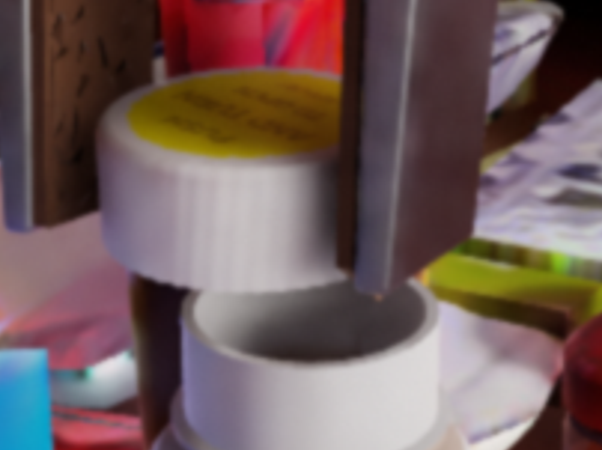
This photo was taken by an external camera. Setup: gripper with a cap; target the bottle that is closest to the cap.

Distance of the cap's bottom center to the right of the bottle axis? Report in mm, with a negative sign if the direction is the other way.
-6.5
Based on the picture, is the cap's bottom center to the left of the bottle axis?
yes
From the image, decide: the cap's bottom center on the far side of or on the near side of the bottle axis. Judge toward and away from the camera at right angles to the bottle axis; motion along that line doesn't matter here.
far side
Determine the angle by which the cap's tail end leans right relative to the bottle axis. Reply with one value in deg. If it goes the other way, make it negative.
0
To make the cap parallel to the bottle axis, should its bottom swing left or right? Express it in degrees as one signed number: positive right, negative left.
0
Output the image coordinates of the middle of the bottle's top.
[309, 308]
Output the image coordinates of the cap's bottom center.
[255, 228]
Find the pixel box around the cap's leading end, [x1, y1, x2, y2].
[101, 172, 409, 293]
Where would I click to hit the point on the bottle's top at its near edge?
[312, 368]
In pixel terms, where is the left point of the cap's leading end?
[101, 231]
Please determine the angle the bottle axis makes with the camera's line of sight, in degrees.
64°
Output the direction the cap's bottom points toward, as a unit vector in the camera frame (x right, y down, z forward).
[0.04, 0.92, 0.38]
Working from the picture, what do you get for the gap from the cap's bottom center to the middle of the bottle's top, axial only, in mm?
7.9 mm
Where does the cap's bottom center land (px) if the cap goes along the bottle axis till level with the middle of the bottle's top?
[256, 287]
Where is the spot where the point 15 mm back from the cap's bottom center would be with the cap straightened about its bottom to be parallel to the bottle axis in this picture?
[253, 112]
